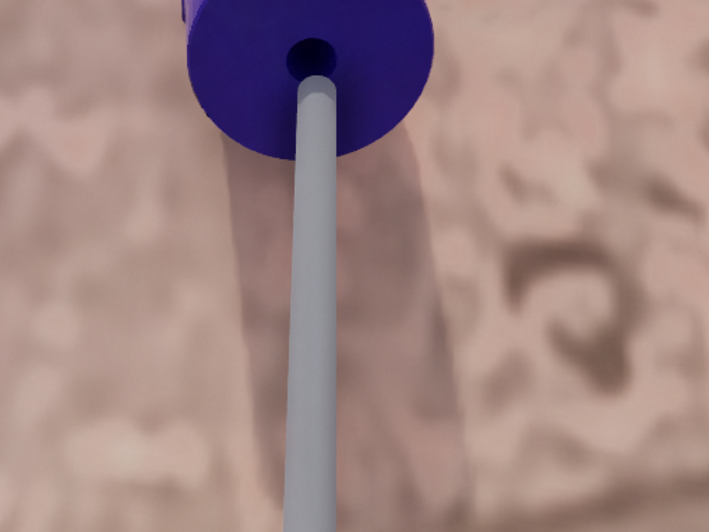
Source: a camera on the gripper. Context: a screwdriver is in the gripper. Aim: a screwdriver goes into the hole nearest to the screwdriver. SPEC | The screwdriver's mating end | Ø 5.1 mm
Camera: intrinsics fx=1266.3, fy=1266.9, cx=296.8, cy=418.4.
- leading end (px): [316, 91]
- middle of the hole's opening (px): [311, 60]
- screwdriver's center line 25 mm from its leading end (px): [314, 213]
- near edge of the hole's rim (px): [308, 38]
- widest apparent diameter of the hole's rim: 51 px
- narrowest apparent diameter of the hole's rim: 44 px
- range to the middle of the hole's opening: 17.6 cm
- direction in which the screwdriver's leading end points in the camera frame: [0.02, -0.76, 0.65]
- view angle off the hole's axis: 33 degrees
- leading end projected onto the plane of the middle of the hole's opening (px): [314, 78]
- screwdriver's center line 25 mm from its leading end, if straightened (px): [335, 210]
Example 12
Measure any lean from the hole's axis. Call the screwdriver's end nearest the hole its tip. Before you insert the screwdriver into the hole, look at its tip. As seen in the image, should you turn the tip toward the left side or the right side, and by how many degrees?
The left side, 6 degrees
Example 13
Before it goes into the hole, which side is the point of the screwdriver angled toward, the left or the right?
It's angled toward the right.
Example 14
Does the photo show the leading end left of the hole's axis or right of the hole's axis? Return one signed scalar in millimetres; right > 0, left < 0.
0.1
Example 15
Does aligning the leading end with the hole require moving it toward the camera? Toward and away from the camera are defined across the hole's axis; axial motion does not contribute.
yes
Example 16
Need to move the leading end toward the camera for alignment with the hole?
yes
